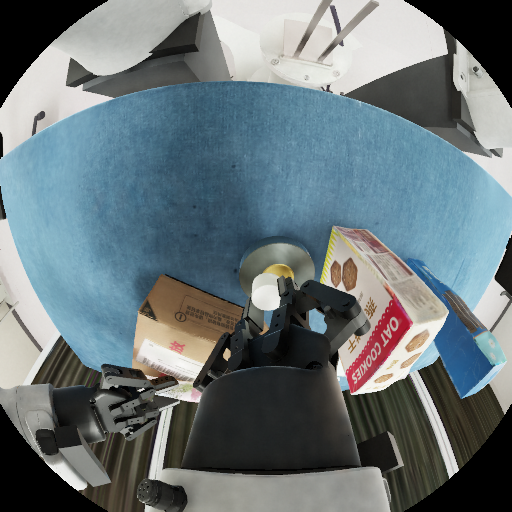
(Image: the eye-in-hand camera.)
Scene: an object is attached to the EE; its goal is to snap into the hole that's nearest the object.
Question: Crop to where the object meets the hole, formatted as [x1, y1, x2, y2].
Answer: [210, 230, 310, 330]
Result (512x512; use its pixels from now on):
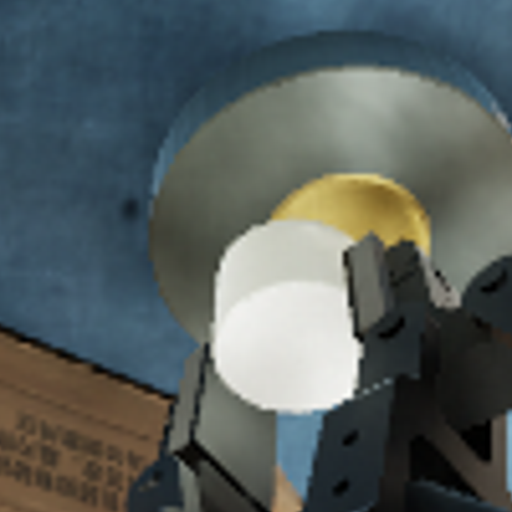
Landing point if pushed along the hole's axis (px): (288, 240)
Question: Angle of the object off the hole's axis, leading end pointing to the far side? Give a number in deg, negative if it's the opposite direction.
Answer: -1
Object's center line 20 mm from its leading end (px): (299, 340)
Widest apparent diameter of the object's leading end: 149 px
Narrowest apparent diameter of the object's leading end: 117 px
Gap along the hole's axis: 13.9 mm
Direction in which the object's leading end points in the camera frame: [-0.02, -0.49, 0.87]
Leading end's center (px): (292, 278)
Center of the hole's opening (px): (347, 245)
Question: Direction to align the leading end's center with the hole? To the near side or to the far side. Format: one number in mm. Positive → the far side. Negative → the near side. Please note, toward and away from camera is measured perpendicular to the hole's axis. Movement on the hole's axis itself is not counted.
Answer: +4.0
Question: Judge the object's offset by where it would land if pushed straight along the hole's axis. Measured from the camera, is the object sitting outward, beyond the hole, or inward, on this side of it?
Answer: Inward
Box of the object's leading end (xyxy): [218, 217, 366, 334]
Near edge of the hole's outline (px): (338, 180)
